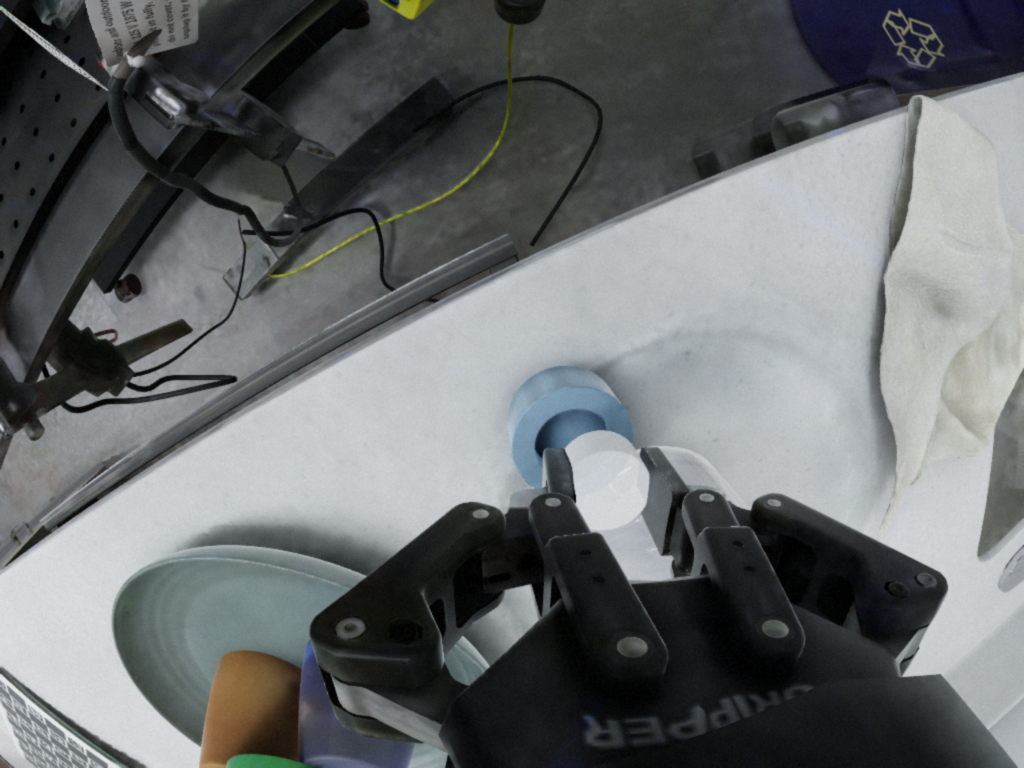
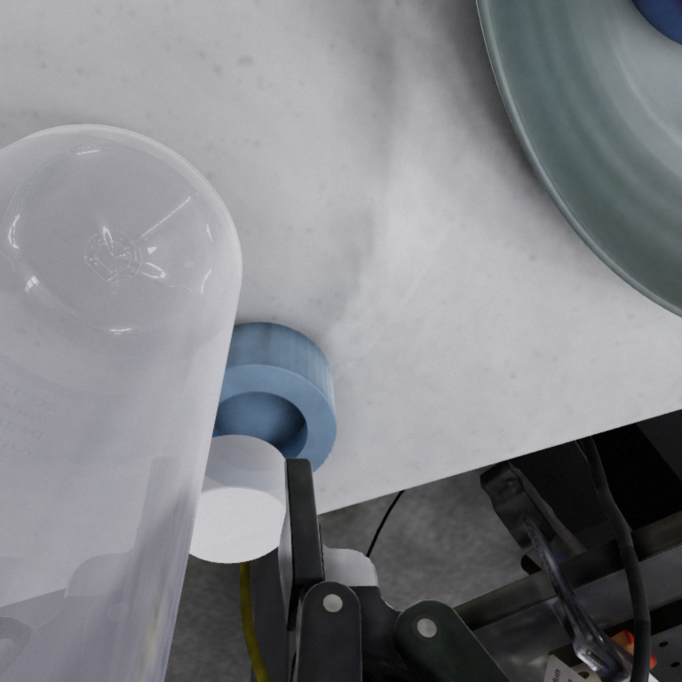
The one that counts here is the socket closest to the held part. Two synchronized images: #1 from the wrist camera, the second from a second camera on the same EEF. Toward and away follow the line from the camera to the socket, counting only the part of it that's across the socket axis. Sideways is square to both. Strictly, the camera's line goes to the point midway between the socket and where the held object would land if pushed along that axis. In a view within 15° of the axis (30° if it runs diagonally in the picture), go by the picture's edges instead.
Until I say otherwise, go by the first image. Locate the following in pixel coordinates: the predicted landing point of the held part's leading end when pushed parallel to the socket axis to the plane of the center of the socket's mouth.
x=587, y=446
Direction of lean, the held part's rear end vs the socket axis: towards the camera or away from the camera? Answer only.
towards
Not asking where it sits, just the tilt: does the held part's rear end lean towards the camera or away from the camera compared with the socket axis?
towards
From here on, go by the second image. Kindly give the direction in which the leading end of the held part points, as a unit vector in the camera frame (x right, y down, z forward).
[-0.12, -0.57, 0.82]
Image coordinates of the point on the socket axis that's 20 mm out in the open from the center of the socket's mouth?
x=252, y=479
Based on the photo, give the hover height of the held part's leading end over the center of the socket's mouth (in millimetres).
18.9 mm
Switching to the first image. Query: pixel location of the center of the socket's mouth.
x=574, y=445
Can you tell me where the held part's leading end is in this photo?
x=598, y=469
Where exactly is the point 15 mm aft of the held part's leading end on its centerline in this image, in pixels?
x=606, y=488
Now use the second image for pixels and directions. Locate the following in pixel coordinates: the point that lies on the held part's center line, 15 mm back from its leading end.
x=231, y=519
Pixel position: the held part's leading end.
x=233, y=474
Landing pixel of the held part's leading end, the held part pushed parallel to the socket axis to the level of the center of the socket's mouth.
x=239, y=430
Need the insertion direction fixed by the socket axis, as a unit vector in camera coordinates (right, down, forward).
[-0.06, -0.50, 0.86]
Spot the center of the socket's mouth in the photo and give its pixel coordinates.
x=257, y=432
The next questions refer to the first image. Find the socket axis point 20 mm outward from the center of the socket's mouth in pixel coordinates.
x=584, y=470
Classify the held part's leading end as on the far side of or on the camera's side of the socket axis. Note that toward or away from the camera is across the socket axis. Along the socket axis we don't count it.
far side
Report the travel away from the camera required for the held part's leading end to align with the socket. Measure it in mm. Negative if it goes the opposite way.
-2.6
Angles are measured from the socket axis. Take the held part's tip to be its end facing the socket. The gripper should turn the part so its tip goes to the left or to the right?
So the tip goes to the left.
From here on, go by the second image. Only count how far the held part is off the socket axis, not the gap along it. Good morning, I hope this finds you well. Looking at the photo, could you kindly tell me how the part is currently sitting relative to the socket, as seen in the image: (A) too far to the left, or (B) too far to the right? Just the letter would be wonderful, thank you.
A
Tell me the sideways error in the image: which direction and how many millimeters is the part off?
Left, 5.3 mm
